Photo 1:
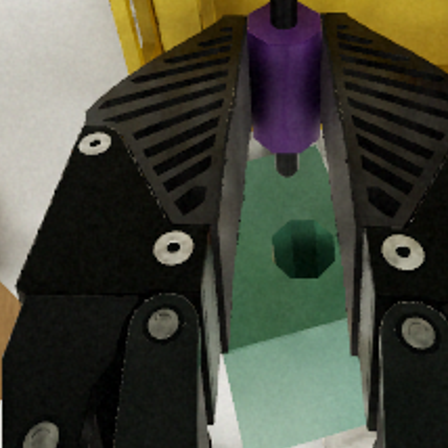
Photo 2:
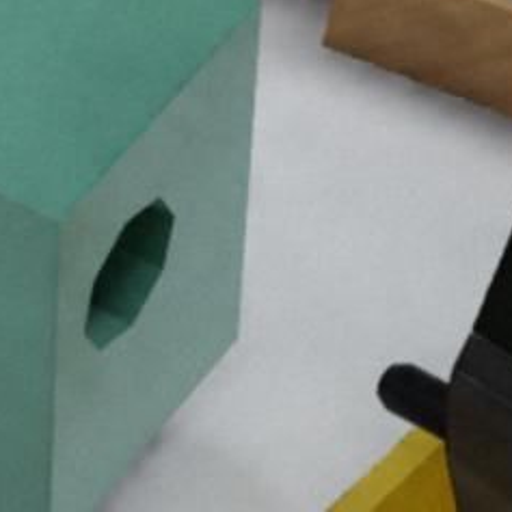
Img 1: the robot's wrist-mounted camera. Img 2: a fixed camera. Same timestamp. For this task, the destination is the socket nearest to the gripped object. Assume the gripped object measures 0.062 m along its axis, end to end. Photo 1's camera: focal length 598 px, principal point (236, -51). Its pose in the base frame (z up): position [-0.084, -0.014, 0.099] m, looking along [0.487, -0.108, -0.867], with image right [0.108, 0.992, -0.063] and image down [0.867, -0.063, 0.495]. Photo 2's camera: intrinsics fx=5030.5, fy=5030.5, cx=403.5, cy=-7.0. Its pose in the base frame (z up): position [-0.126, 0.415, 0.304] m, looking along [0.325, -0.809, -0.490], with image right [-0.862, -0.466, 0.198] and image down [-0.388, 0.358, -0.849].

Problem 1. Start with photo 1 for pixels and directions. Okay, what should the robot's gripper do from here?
Swing the gripped object's back end 3° left, pivoting on its leading end. Move the gripped object 0.0024 m right. Then slide it straight in.
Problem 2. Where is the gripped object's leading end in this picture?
(287, 171)
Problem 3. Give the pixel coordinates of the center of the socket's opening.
(303, 247)
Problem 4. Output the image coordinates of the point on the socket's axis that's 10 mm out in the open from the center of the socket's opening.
(301, 225)
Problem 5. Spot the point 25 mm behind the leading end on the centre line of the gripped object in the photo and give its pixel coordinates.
(285, 97)
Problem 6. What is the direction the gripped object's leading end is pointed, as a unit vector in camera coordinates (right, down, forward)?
[0.05, 0.88, 0.48]
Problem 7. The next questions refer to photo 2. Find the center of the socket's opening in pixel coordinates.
(129, 274)
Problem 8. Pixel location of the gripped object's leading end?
(385, 379)
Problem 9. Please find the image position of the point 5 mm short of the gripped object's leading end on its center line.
(422, 399)
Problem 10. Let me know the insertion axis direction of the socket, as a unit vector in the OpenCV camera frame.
[-0.86, -0.39, 0.32]
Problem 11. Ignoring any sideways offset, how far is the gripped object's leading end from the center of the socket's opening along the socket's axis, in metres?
0.0321 m
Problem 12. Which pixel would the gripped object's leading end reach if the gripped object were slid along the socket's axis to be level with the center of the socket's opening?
(140, 262)
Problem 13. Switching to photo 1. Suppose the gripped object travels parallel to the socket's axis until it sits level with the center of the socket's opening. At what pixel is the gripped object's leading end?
(294, 249)
